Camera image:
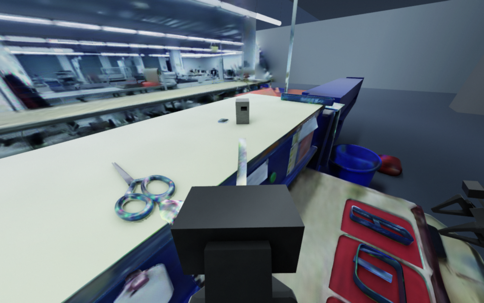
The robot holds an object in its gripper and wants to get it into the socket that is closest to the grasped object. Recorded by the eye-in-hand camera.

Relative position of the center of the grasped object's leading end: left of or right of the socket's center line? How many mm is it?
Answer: Unclear from this view: probably between 8 mm left and 6 mm right. I'd look again from closer, or from another side.
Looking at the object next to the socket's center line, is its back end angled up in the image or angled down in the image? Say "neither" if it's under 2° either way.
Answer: down
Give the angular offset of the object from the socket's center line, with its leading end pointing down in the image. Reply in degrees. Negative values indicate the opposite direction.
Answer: -15
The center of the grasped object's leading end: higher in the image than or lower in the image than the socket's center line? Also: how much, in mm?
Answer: Hard to tell from this view: probably between 3 mm higher and 11 mm lower. A closer look or another angle would help.
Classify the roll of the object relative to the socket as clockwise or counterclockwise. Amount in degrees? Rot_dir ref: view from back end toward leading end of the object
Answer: Unclear from this view: probably between 38° clockwise and 12° counterclockwise. A closer look or another angle would help.
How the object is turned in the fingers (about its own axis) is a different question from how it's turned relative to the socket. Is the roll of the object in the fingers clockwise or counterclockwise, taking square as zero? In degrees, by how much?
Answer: Unclear from this view: probably between 30° clockwise and 21° counterclockwise. A closer look or another angle would help.
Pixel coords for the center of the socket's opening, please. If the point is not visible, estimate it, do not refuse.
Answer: (243, 108)
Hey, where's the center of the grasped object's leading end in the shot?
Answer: (242, 139)
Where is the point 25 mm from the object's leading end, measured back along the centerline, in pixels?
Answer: (242, 147)
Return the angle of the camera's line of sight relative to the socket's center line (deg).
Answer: 14
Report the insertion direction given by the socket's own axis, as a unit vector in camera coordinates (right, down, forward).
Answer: [0.00, -0.50, 0.86]
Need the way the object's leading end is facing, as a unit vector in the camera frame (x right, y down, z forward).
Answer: [-0.01, -0.71, 0.71]
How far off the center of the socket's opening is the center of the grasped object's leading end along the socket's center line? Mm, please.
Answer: Can't tell exactly from nearly end-on: about 201 to 254 mm. A side view would settle it.
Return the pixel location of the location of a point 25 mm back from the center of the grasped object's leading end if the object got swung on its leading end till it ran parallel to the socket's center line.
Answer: (242, 145)
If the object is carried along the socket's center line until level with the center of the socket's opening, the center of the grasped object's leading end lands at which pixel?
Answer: (242, 110)
